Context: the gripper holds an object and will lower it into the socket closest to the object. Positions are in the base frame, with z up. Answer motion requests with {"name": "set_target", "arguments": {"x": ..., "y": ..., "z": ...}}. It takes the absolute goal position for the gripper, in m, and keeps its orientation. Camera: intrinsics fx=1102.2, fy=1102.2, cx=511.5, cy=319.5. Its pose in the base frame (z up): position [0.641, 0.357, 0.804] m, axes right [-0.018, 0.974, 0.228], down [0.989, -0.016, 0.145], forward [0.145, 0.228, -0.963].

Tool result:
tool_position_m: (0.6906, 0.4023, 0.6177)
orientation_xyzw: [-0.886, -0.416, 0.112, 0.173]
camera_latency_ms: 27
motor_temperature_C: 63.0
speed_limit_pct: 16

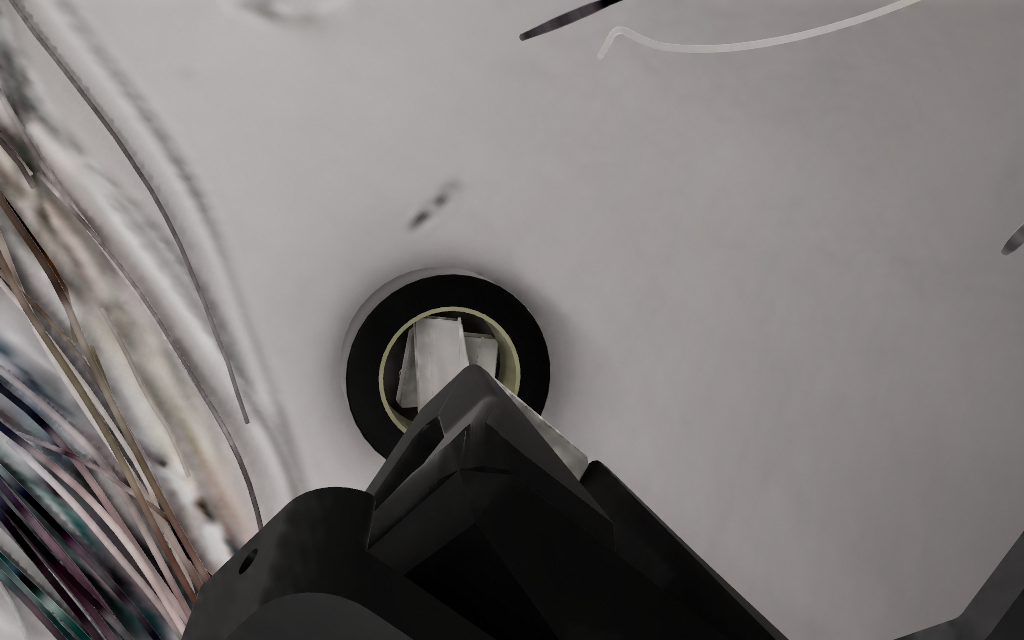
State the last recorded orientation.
[-0.886, -0.416, 0.112, 0.173]

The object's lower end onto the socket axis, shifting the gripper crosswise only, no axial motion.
{"name": "set_target", "arguments": {"x": 0.6981, "y": 0.4121, "z": 0.6177}}

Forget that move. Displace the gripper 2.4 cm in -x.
{"name": "set_target", "arguments": {"x": 0.6666, "y": 0.4023, "z": 0.6177}}
